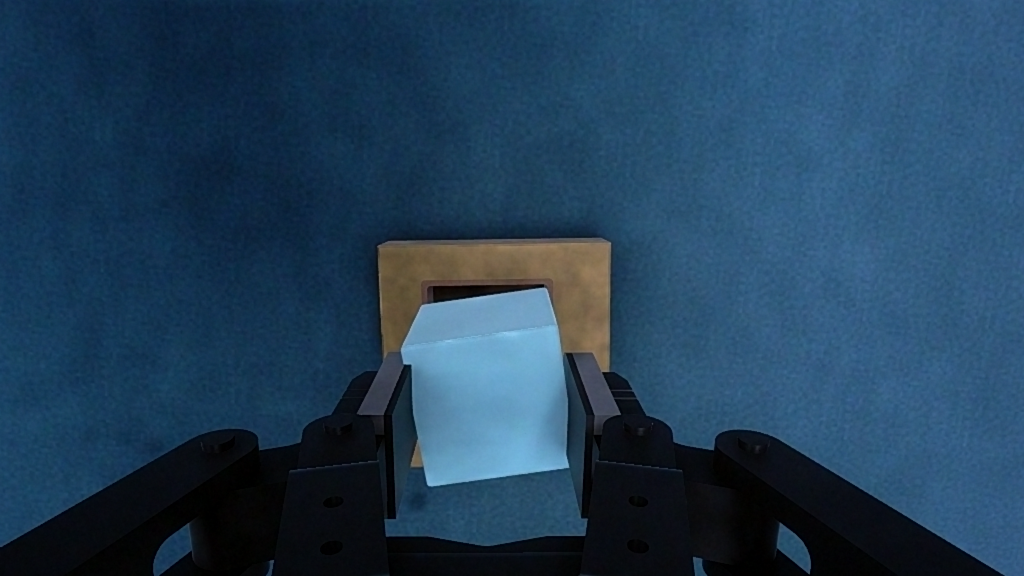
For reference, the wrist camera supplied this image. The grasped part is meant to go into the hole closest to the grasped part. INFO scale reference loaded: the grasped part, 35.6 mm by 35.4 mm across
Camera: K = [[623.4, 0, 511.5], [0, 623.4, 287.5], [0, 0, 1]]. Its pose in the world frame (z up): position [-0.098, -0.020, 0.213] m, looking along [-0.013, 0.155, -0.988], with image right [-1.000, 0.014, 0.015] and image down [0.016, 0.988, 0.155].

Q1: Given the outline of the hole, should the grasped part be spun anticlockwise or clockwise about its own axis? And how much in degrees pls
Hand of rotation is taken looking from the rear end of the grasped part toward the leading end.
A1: Clockwise, 7°
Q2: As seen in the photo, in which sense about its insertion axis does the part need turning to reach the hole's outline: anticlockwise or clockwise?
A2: clockwise
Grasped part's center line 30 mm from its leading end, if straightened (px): (490, 387)
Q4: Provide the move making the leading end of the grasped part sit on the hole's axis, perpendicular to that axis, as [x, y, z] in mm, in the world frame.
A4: [1.7, 1.5, 0.0]
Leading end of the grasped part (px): (492, 354)
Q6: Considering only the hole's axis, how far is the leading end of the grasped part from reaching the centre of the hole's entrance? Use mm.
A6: Can't tell exactly from nearly end-on: about 8 to 29 mm. A look from the side would help.
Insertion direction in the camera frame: [-0.02, -0.16, 0.99]
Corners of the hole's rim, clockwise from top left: (426, 286), (547, 284), (547, 398), (431, 401)
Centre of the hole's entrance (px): (488, 343)
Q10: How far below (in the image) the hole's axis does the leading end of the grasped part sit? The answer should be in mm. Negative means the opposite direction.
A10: -1.5
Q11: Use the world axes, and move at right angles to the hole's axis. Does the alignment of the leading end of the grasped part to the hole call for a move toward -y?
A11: No
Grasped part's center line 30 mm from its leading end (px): (491, 397)
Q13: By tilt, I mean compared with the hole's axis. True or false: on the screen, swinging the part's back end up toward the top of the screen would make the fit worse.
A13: False
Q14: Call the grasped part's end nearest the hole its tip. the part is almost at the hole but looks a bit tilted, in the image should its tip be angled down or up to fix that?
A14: its tip should be angled down.
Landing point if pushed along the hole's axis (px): (493, 338)
